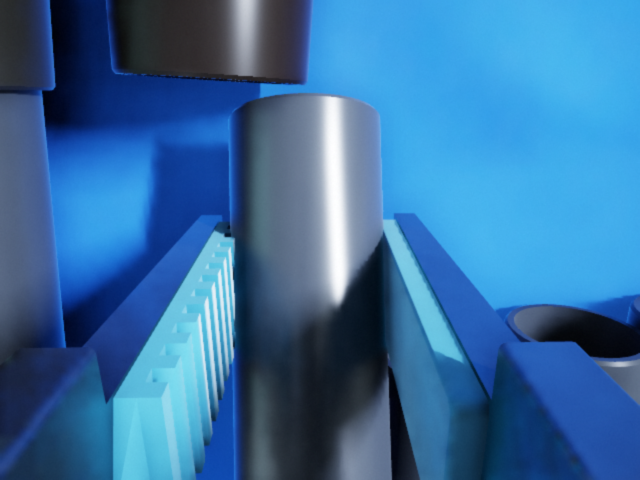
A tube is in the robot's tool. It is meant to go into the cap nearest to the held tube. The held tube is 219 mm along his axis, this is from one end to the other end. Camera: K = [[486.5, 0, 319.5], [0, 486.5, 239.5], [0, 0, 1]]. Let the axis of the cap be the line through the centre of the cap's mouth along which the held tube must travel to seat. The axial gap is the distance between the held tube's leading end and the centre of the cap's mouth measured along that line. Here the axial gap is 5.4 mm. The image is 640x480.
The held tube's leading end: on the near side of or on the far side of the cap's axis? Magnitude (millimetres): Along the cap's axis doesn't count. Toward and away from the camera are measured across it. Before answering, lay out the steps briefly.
Leading end at (304, 118), cap at (214, 78)
Gap along the axis ≈ 5.4 mm
Pushed straight in, it lands at (306, 84)
Its miss has a component of 0.5 px to the far side
Scale that way ≈ 0.2 px/mm
Offset = 0.5 / 0.2 = 2.5 mm
Answer: far side, 2.5 mm
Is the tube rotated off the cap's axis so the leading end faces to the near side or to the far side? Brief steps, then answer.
If it were straight, the tube would be seen about 92° from end-on
It's seen about 73° from end-on
Its back end leans 92 - 73 = 19° to the near side, so its leading end points to the far side
Answer: far side
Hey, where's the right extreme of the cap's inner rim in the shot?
(296, 83)
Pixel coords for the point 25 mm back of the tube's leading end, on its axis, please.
(308, 268)
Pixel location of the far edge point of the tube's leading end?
(299, 137)
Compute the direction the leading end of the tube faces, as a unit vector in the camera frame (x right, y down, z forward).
[-0.03, -1.00, 0.05]
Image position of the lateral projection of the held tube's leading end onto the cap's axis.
(214, 113)
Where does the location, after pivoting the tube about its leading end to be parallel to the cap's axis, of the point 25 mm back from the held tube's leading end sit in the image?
(297, 260)
